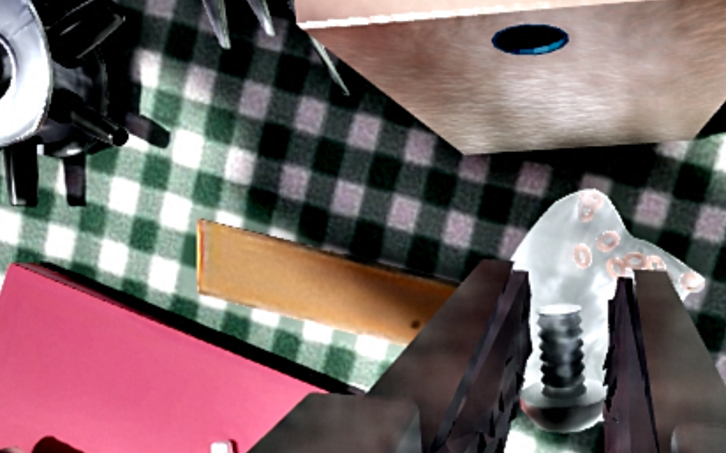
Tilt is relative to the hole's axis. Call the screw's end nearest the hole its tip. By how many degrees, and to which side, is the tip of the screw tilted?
2° to the left

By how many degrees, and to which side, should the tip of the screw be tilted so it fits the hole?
2° to the right

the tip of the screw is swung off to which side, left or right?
left

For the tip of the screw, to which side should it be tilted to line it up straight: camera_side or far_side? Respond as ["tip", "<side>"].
["tip", "far_side"]

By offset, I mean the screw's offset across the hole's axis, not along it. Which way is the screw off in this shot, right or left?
It's off to the right.

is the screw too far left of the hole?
no

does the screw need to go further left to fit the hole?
yes

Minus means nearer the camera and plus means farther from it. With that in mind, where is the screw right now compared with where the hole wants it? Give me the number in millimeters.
+3.6 mm

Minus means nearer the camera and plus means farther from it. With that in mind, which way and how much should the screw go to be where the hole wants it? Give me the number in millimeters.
-3.6 mm

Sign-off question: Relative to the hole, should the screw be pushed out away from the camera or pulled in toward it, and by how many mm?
In toward the camera, 3.6 mm
